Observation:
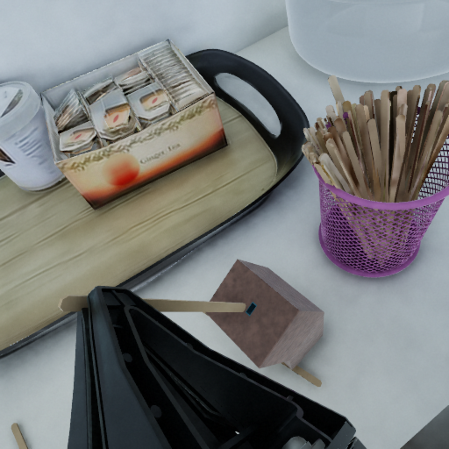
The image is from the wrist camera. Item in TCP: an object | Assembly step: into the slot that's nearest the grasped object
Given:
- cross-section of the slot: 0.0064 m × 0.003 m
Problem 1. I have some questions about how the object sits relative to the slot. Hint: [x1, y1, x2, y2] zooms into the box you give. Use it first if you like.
[190, 280, 290, 380]
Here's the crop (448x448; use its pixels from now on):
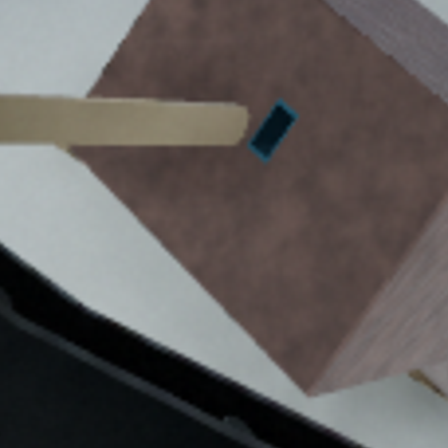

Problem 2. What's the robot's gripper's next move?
Twist the object 19.7 degrees clockwise, as seen from its tail end. Then push it straight in.
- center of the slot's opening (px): (272, 130)
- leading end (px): (242, 124)
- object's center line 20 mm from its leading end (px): (155, 122)
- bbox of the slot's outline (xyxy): [251, 103, 294, 158]
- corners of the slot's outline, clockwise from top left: (278, 103), (294, 118), (267, 158), (251, 143)
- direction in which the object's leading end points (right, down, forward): [0.53, 0.21, 0.82]
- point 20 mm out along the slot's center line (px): (192, 127)
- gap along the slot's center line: 9 mm
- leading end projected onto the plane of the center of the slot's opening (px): (275, 126)
